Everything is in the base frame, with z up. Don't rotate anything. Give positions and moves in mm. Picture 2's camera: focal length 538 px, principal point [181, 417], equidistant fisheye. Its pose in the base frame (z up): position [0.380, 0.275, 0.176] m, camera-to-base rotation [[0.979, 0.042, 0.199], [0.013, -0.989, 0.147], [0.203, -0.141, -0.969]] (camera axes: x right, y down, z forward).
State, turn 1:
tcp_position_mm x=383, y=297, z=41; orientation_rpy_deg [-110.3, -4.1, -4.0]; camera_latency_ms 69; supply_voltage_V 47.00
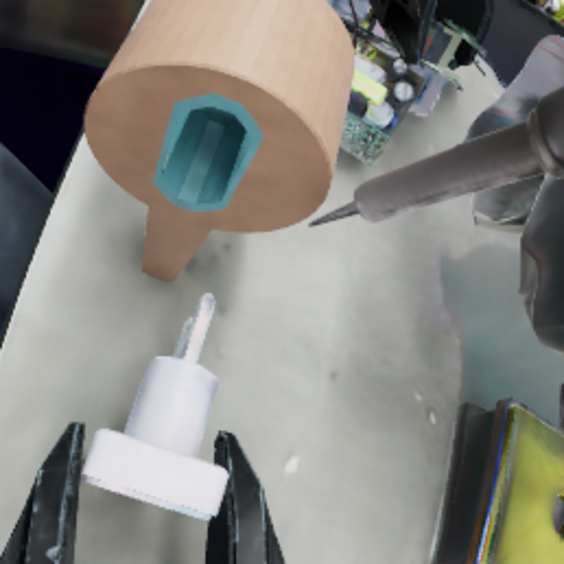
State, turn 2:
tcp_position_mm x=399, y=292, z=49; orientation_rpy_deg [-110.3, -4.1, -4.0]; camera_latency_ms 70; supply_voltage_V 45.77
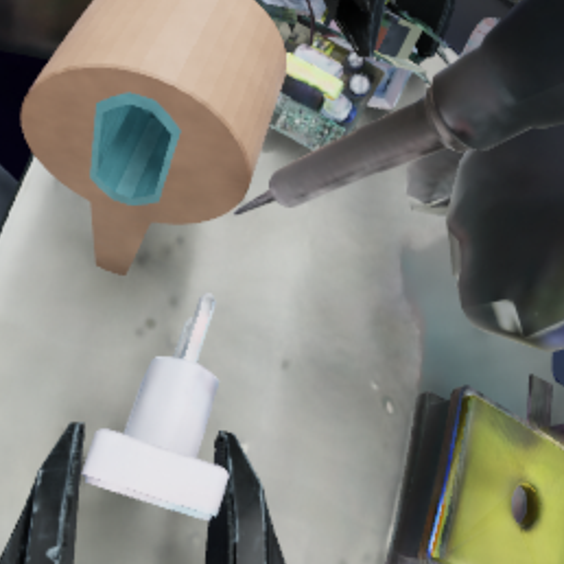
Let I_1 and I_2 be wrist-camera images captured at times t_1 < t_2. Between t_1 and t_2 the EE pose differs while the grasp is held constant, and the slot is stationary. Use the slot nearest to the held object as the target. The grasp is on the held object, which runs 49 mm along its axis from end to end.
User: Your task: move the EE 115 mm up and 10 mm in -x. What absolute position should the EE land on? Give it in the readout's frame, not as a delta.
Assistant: x=389, y=292, z=164
